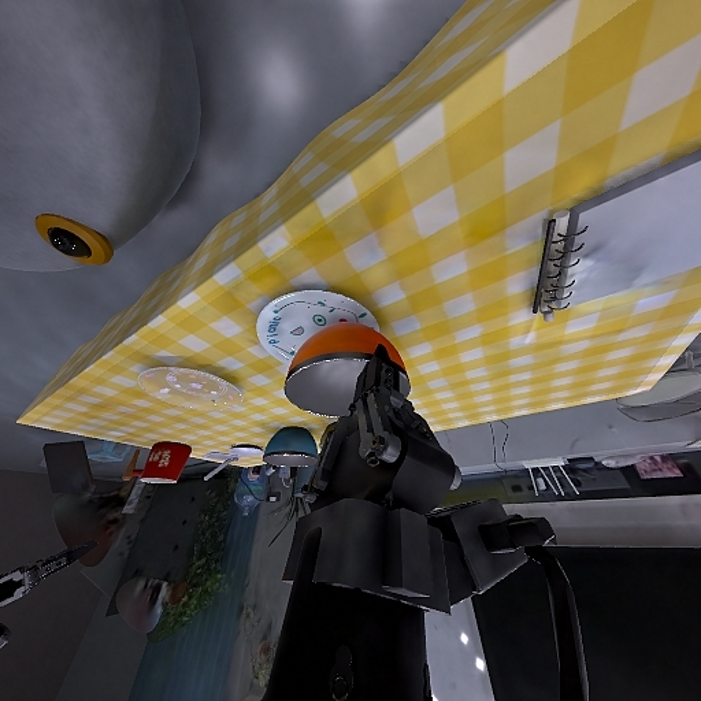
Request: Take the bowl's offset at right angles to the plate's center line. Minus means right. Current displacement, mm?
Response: -32 mm

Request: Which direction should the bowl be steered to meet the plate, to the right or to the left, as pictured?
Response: It should be steered to the left.
